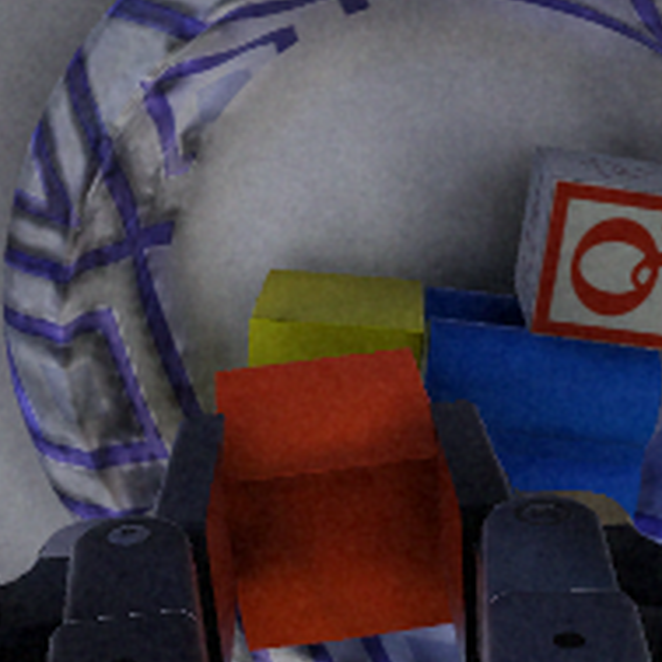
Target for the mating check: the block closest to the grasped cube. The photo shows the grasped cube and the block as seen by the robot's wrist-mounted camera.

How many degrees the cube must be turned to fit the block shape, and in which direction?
8° clockwise
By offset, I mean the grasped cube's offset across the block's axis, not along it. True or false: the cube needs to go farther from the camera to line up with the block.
True
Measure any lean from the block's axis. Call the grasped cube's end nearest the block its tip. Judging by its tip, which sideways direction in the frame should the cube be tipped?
Right
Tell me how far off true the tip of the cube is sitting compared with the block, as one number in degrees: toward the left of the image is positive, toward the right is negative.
10°
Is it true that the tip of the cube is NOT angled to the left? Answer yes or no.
no
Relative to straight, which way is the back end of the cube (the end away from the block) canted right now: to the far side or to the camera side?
Far side
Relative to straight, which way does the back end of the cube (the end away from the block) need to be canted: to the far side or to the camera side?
Camera side
